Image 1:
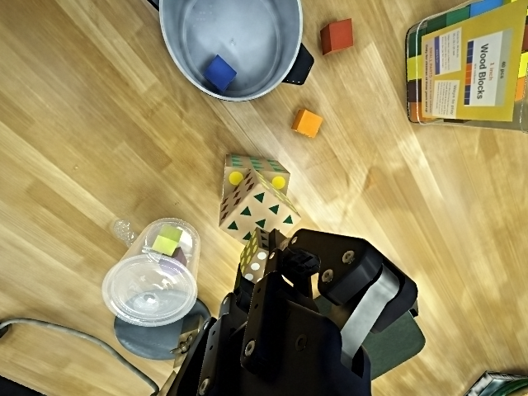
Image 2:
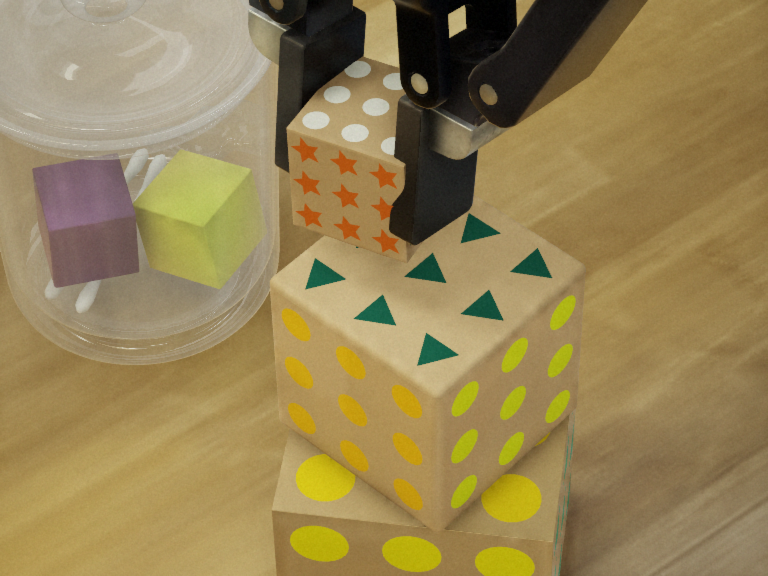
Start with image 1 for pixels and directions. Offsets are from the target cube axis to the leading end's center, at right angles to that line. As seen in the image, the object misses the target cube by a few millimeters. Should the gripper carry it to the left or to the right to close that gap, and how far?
To the right, 3.3 mm

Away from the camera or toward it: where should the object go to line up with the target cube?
Toward it

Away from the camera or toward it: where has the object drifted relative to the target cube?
Away from it

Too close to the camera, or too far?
Too far.

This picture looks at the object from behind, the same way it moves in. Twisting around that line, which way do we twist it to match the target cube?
Clockwise.

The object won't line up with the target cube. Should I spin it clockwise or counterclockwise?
Spin it 15° clockwise.

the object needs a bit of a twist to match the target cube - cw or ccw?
cw

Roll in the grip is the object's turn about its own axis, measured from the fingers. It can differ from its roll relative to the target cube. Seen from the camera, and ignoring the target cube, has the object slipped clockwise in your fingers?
No

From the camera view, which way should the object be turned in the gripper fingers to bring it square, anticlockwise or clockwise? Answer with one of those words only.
clockwise

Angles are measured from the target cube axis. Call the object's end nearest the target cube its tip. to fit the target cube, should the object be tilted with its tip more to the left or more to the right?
left
